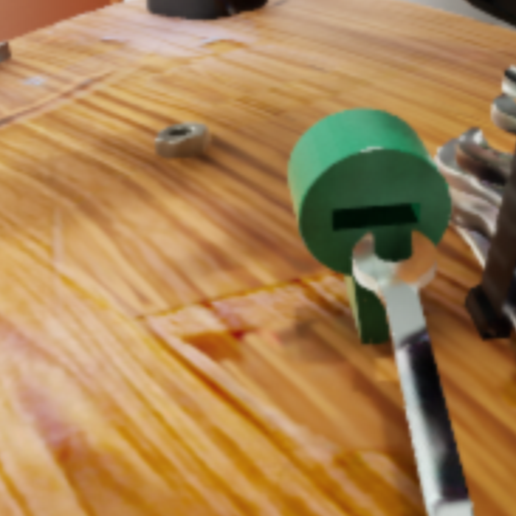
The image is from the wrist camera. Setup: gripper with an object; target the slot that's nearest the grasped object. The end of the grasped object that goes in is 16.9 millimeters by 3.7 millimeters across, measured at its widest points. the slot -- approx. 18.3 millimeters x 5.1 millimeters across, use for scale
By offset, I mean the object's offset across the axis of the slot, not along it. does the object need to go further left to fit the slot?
yes
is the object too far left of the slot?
no
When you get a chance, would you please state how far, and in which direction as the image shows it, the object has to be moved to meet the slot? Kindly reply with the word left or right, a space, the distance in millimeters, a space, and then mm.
left 1.0 mm
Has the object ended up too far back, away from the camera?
Yes
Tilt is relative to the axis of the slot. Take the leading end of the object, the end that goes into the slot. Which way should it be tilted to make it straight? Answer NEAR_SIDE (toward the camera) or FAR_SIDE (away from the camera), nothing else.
FAR_SIDE
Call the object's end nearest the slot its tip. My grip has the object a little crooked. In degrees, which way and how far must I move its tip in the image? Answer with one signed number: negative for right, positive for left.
6°
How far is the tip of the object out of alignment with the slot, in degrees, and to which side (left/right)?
6 degrees, right
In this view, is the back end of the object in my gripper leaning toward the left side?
Yes
